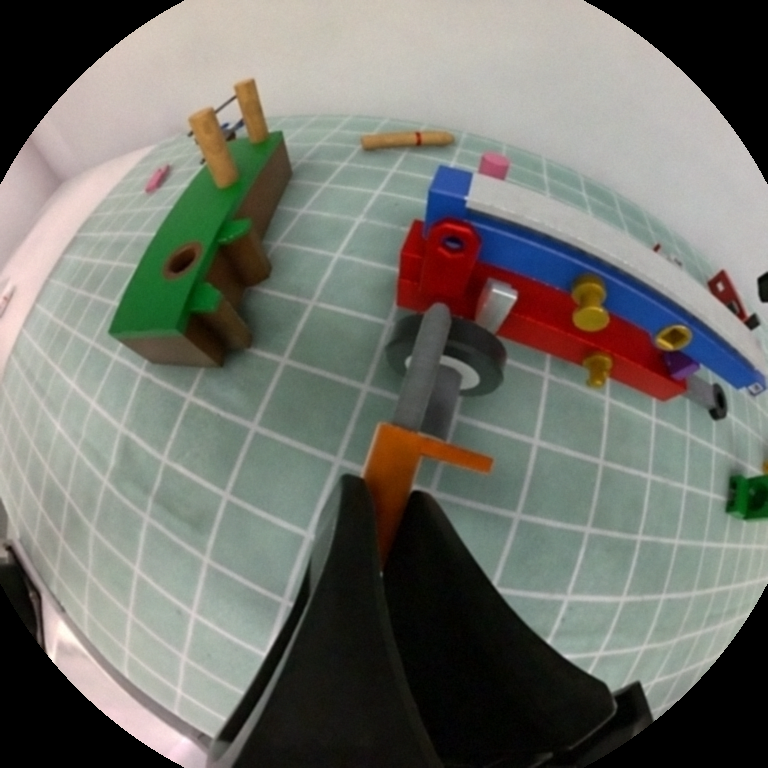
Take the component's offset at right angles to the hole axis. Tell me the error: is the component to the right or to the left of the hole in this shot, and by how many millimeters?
To the right, 1.5 millimeters

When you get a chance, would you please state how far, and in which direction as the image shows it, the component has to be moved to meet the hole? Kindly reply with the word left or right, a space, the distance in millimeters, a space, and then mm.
left 1.5 mm

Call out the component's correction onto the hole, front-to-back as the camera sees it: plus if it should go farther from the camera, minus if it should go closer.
+2.6 mm

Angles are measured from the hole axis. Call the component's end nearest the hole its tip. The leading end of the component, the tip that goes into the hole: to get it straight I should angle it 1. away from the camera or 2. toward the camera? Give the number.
1

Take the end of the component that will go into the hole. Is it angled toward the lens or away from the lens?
Toward the lens

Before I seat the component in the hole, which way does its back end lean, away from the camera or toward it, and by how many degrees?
Away from the camera, by 9 degrees.
